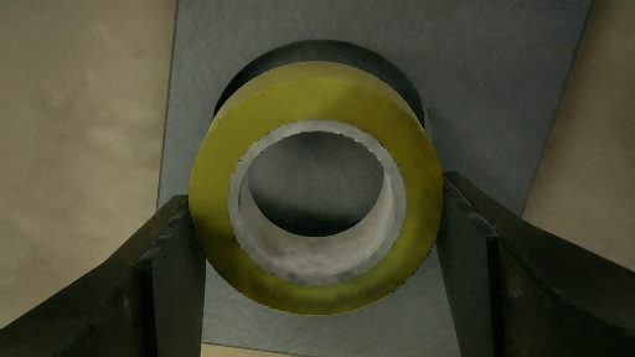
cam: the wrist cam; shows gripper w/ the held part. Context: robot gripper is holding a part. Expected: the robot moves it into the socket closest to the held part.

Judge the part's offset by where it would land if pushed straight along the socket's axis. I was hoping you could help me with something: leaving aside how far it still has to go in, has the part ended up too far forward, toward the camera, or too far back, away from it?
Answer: forward
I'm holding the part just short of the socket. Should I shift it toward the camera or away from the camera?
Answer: I should shift it away from the camera.
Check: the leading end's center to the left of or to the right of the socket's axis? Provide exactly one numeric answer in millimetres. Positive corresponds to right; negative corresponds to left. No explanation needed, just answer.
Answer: -1.3
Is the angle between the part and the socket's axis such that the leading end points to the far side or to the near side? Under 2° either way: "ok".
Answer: far side
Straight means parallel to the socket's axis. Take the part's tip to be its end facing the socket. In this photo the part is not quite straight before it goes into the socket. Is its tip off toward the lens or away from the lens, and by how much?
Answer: Away from the lens, 4.2°
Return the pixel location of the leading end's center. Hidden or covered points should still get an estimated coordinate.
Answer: [315, 174]
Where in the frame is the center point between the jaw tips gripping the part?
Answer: [314, 172]
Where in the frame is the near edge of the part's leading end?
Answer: [308, 60]
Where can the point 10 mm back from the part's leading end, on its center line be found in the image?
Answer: [316, 192]
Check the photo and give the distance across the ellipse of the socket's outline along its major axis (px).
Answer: 224
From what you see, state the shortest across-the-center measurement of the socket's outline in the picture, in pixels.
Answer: 207
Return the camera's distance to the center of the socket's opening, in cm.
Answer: 17.0 cm
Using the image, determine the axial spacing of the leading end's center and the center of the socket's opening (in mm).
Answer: 19.4
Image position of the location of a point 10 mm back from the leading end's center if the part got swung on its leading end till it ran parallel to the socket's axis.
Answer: [316, 195]
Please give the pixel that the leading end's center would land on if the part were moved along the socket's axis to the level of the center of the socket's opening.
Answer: [313, 141]
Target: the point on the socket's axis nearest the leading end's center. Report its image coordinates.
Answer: [322, 184]
